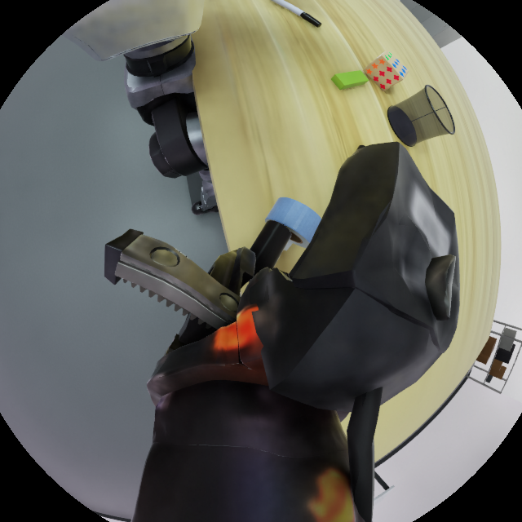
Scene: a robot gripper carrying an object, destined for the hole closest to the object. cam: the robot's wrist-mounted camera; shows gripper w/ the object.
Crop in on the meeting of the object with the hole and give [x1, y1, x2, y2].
[210, 180, 330, 300]
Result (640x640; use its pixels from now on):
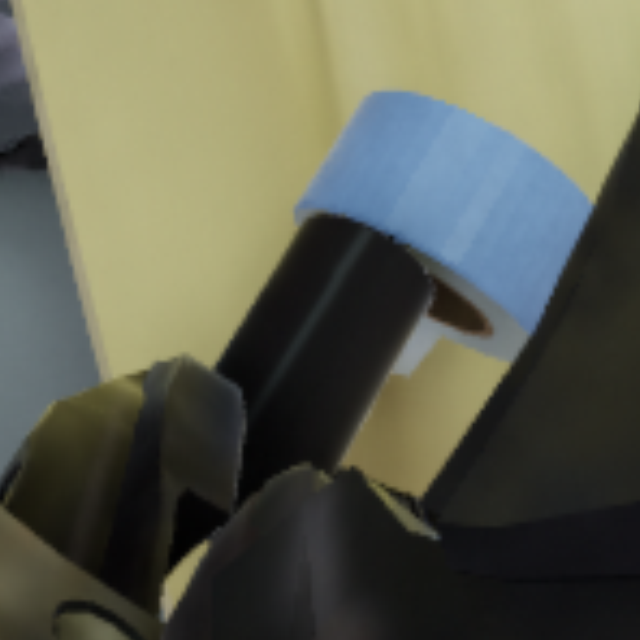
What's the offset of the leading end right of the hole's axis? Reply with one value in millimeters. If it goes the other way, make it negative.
-7.0
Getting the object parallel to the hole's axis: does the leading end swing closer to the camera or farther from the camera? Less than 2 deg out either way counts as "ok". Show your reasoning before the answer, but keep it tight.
If it were straight, the object would be seen about 77° from end-on
It's seen about 67° from end-on
Its rear end leans 77 - 67 = 10° closer to the camera, so its leading end points farther from the camera
Answer: closer
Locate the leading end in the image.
(369, 257)
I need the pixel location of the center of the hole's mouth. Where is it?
(415, 288)
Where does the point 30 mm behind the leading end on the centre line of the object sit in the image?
(245, 470)
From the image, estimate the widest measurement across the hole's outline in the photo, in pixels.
160 px
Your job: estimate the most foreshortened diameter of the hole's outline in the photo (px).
35 px
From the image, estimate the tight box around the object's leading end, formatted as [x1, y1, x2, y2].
[303, 210, 436, 302]
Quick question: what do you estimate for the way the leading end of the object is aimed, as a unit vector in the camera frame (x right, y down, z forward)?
[0.49, -0.84, 0.21]
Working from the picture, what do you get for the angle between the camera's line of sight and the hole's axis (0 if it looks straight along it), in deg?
77 deg
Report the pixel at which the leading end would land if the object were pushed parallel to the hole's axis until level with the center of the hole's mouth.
(379, 240)
